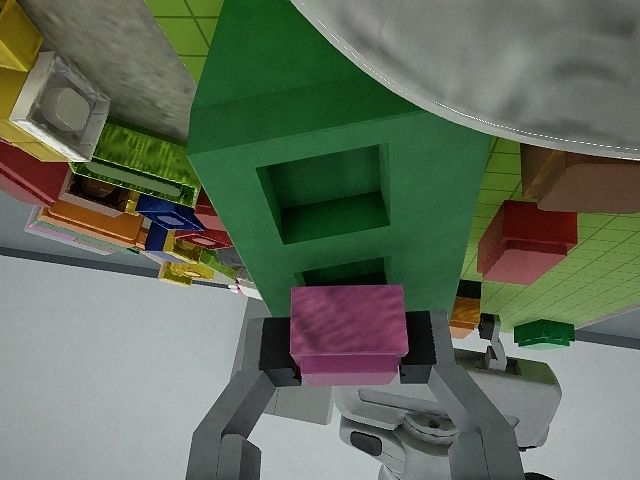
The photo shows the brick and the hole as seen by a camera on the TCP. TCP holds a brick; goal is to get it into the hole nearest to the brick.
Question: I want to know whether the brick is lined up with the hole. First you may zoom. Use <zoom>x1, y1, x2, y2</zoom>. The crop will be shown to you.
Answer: <zoom>180, 140, 470, 430</zoom>
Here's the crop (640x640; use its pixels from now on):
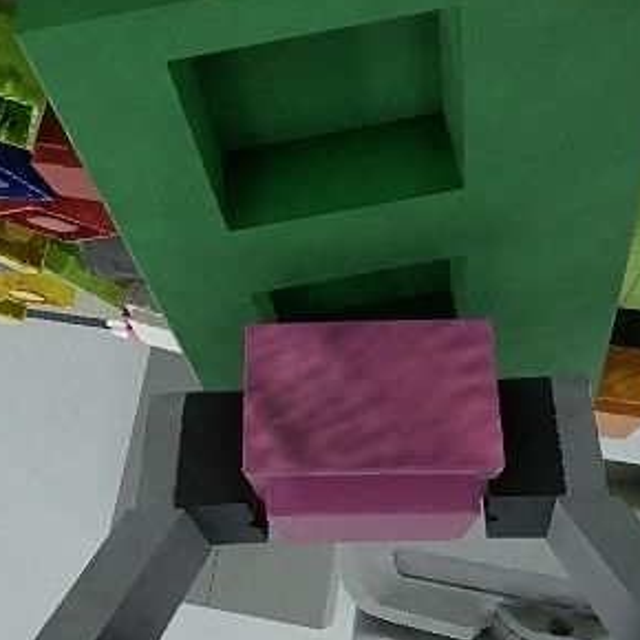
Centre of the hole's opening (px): [367, 327]
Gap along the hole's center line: 12 mm
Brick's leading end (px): [366, 357]

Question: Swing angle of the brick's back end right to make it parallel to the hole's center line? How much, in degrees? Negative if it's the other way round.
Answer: 8

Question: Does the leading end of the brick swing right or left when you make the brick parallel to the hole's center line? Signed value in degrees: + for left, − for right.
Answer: 8
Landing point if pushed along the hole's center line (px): [354, 288]

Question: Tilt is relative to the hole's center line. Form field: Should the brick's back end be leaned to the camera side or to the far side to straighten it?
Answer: The back end should be leaned 10° to the camera side.

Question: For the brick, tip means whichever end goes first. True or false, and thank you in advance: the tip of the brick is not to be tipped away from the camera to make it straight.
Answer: False
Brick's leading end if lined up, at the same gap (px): [379, 393]

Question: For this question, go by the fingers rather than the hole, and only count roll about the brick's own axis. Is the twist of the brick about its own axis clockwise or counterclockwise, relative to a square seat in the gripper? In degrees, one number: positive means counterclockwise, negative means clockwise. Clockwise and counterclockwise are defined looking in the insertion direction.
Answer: -5

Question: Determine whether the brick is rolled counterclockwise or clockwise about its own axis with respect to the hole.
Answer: Clockwise

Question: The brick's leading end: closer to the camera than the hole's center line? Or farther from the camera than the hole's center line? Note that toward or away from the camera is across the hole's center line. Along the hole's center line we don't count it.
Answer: Closer

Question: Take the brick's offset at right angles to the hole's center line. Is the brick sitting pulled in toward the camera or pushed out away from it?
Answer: Pulled in toward the camera, 12 mm.
